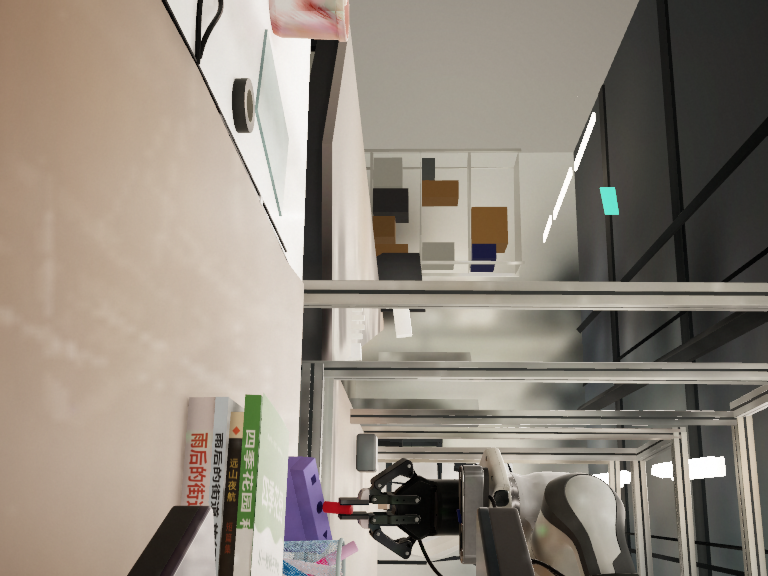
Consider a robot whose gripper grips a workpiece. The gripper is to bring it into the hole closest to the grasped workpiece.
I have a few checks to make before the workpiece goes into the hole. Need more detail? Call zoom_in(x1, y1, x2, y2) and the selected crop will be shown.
zoom_in(270, 450, 370, 550)
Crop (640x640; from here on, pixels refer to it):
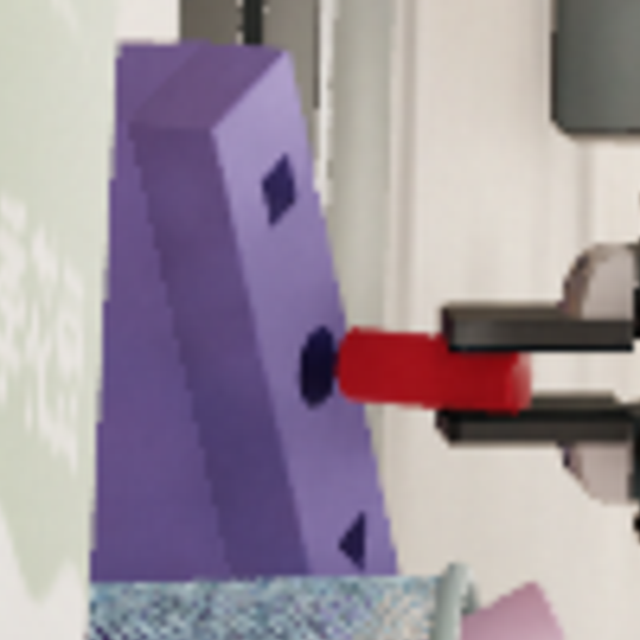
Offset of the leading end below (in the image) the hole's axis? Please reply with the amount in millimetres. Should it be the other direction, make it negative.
-1.5
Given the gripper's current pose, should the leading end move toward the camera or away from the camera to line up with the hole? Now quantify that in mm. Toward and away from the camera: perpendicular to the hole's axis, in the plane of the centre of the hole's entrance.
Hard to tell from this view: probably between 9.0 mm toward and 3.0 mm away. A closer look or another angle would help.
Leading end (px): (346, 363)
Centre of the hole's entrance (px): (318, 367)
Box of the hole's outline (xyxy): [298, 327, 337, 407]
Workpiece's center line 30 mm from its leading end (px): (480, 375)
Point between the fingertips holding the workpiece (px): (447, 374)
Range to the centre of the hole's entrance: 120.9 cm
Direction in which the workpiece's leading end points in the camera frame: [-0.95, 0.00, 0.32]
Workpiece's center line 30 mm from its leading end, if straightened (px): (472, 379)
